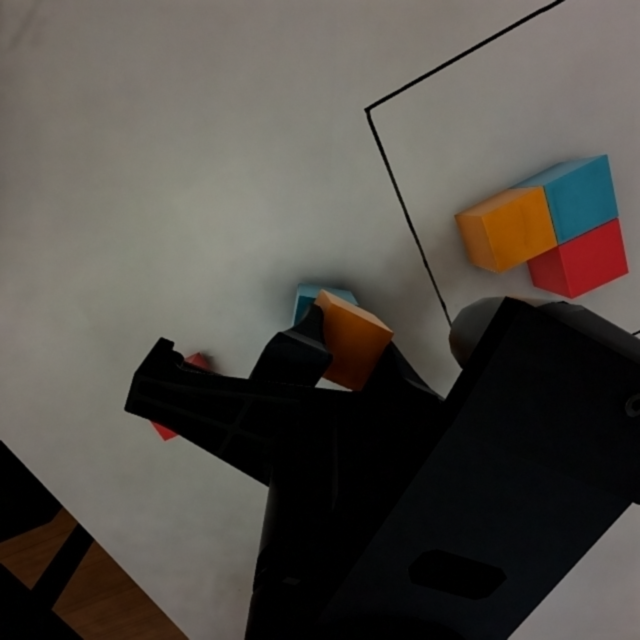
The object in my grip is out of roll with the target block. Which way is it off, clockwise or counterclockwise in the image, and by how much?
Clockwise, by 17°.

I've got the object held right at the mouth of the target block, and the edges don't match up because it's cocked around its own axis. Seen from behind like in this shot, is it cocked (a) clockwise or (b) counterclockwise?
a

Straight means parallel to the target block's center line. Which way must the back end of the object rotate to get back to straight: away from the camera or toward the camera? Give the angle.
Away from the camera, 2°

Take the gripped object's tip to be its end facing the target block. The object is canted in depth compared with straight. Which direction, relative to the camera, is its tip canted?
Away from the camera

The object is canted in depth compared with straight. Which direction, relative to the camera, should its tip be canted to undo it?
Toward the camera

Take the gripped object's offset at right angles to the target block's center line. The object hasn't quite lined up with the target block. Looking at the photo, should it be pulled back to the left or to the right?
It should be pulled back to the left.

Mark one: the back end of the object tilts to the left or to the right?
right

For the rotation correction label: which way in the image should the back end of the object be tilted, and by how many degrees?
Left, 4°
